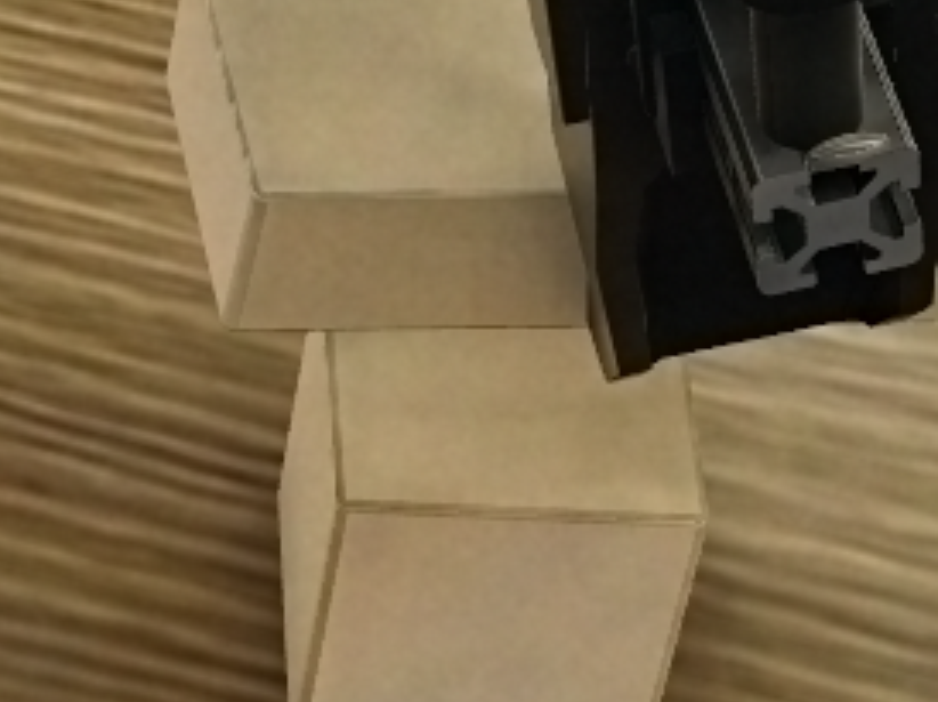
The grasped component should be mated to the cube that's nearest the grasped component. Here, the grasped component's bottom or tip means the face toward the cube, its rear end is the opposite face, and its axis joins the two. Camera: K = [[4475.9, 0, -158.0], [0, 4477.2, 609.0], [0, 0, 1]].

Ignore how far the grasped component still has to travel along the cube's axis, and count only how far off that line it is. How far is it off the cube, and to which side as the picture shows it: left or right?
2 mm to the right
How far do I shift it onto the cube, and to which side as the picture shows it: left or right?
2 mm to the left
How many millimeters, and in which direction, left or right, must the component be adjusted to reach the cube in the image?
2 mm, left
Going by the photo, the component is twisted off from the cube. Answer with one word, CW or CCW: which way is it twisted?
CCW
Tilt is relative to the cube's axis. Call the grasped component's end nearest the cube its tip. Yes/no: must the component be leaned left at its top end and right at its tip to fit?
yes
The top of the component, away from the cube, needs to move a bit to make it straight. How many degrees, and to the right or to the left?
3° to the left
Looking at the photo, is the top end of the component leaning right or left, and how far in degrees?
Right, 3°
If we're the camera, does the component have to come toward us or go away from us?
away from us
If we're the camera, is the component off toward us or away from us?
toward us
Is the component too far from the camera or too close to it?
Too close to the camera, by 5 mm.
